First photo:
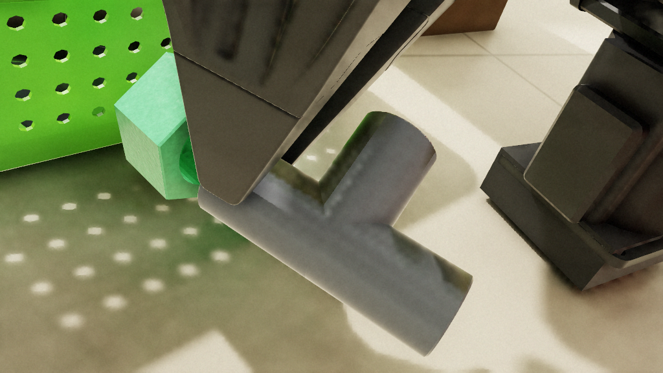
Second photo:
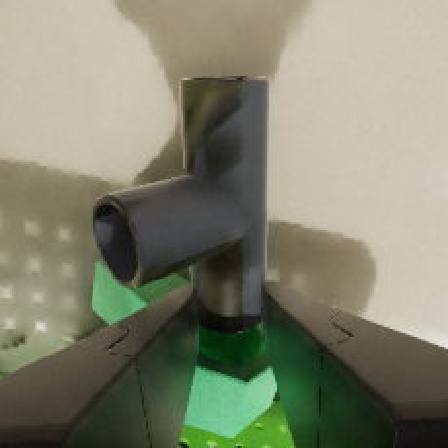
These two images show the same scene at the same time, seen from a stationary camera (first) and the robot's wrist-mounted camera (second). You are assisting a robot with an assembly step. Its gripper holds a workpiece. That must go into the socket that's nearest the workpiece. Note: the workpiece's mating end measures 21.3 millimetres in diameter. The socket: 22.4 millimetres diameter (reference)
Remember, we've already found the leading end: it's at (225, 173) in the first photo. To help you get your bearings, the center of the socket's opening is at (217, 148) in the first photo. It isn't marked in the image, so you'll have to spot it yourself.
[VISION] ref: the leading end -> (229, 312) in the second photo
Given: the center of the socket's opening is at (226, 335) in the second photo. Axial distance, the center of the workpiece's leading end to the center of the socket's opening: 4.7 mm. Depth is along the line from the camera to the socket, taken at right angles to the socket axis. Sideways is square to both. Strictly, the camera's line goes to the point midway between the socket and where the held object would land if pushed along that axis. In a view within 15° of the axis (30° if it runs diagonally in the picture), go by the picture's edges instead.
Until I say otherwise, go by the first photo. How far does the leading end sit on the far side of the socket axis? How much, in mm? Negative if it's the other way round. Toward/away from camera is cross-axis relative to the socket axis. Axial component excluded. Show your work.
The first photo: leading end at (225, 173), socket at (217, 148)
The second photo: leading end at (229, 312), socket at (226, 335)
Let g be the gap along the axis, d the offset away from the first photo's camera, and s the offset downward in the first photo
s ≈ 3.5 mm
In the first photo it looks 5.6 mm out along the axis: 0.79 g + 0.61 d - 0.01 s = 5.6
In the second photo it looks -0.9 mm across the axis (right is positive): -0.86 d + 0.52 s = -0.9
Solving: g = 4.7 mm, d = 3.2 mm
Answer: 3.2
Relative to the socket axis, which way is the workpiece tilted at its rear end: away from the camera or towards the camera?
away
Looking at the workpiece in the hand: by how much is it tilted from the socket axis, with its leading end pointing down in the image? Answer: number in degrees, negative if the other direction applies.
8
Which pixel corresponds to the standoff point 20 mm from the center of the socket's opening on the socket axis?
(268, 192)
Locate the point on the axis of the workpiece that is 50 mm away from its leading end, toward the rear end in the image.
(392, 280)
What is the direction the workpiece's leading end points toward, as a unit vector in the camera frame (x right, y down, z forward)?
[-0.83, -0.51, 0.23]
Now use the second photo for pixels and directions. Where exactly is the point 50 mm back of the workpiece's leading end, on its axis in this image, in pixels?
(225, 141)
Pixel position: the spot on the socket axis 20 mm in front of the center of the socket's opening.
(242, 275)
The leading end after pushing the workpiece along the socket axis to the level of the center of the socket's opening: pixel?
(225, 325)
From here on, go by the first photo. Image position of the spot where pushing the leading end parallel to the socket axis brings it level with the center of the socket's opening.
(213, 163)
